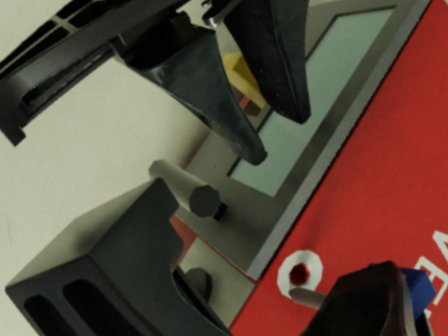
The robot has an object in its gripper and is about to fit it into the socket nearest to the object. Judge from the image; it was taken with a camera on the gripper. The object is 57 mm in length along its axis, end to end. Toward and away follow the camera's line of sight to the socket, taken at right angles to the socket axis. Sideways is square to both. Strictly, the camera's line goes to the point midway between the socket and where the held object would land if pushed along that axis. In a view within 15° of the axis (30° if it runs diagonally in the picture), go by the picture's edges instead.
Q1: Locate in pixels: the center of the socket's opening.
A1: (300, 274)
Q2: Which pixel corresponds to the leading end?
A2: (290, 292)
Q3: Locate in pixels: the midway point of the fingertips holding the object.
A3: (382, 291)
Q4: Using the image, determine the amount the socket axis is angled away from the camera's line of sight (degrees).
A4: 38 degrees
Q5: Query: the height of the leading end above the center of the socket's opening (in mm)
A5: 1 mm
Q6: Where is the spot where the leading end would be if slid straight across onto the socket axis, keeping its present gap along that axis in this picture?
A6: (301, 275)
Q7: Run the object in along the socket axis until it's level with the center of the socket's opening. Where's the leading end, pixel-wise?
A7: (289, 291)
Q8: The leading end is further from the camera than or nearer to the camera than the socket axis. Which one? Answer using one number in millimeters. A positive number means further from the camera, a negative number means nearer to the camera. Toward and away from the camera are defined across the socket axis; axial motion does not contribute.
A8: 0
